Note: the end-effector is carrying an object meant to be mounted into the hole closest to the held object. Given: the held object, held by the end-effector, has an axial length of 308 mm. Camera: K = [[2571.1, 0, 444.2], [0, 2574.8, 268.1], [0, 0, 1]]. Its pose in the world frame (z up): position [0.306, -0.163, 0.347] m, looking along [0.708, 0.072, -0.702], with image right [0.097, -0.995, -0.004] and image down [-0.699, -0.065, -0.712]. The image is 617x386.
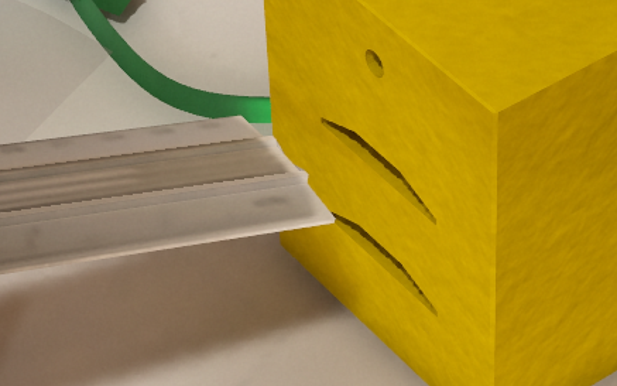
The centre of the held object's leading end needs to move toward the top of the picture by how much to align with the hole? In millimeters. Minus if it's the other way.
-7.0
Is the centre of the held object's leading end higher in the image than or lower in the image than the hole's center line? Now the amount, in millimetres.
Higher, 7.0 mm
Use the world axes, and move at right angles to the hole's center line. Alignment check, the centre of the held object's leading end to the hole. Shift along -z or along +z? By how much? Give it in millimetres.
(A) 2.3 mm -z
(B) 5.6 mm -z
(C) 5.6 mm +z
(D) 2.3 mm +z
B
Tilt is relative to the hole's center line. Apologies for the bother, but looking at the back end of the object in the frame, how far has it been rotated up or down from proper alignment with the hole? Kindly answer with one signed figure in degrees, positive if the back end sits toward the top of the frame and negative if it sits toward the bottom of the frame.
+16°
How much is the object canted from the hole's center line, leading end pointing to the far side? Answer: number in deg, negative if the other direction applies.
+11
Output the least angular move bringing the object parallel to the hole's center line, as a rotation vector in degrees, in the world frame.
[-14, -13, 5]
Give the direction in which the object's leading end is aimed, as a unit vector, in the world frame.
[0.59, -0.74, -0.32]
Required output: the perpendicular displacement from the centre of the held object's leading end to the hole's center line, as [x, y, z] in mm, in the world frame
[-3.2, -3.0, -5.6]
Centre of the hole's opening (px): [377, 162]
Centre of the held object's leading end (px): [288, 162]
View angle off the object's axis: 57 degrees
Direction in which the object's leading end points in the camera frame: [0.79, -0.14, 0.59]
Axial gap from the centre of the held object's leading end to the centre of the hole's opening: 15.6 mm
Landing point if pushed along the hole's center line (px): [361, 125]
